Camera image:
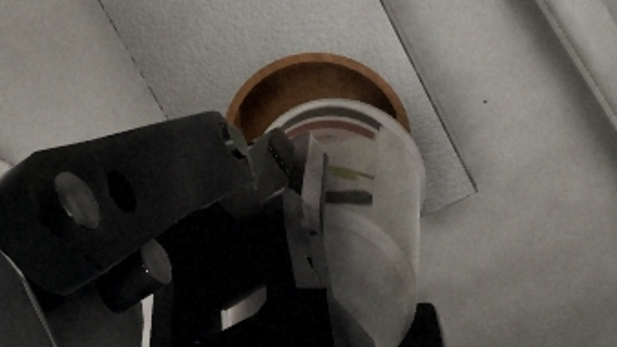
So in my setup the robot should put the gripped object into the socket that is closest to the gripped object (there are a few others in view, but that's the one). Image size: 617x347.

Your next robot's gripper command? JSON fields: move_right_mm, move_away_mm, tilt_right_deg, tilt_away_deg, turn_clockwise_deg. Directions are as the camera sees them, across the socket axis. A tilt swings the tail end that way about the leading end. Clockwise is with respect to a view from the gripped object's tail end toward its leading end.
{"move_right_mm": -5.8, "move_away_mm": -5.3, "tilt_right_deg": 5, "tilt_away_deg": -3, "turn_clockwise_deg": 0}
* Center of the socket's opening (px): (316, 143)
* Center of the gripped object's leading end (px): (338, 177)
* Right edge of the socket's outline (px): (402, 145)
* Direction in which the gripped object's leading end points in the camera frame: [0.11, -0.29, 0.95]
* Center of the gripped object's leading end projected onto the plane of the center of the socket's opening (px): (338, 162)
